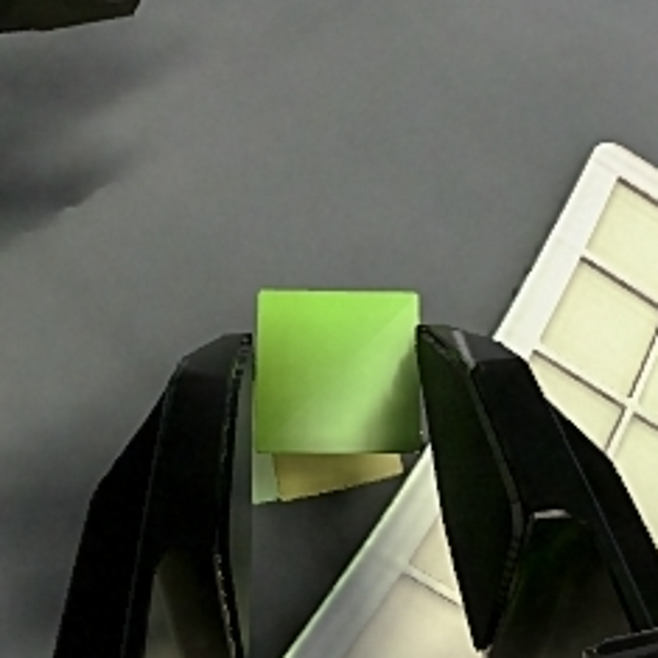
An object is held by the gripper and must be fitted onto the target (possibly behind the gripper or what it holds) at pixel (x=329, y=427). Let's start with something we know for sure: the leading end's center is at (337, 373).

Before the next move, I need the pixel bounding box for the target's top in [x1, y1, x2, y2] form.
[255, 357, 404, 500]
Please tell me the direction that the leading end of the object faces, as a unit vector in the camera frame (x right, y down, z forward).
[-0.04, 0.34, 0.94]
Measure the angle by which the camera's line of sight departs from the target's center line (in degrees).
12°
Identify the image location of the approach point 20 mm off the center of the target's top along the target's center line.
(338, 408)
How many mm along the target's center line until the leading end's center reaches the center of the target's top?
Hard to tell from nearly end-on: roughly 30 to 46 mm. A side view would settle it.
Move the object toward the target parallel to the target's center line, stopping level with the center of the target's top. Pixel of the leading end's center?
(321, 416)
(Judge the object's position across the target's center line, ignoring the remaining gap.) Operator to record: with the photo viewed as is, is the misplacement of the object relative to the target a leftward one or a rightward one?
Leftward
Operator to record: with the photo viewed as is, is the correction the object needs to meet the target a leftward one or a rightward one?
Rightward
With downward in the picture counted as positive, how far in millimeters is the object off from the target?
-2 mm
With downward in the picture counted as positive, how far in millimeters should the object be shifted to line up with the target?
+2 mm
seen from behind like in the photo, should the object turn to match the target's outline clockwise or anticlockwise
anticlockwise
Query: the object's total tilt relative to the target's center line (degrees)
8°
